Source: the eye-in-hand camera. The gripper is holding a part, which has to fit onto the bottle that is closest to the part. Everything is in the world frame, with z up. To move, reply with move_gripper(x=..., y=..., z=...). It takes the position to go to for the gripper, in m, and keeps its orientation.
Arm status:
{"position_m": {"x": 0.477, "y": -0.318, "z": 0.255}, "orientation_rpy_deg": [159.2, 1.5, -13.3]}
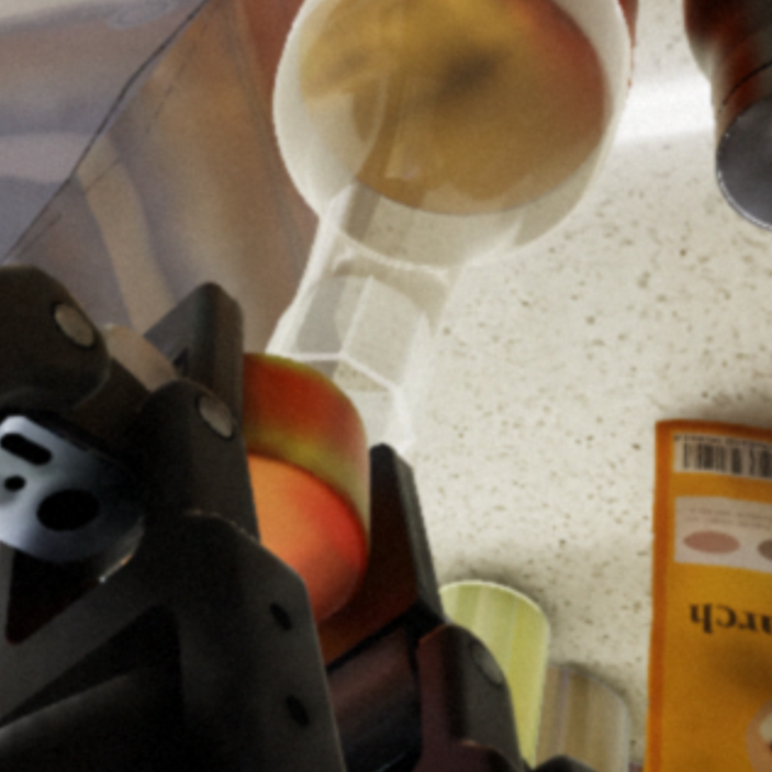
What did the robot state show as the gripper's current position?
{"x": 0.477, "y": -0.318, "z": 0.255}
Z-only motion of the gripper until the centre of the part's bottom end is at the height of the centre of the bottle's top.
move_gripper(x=0.477, y=-0.318, z=0.242)
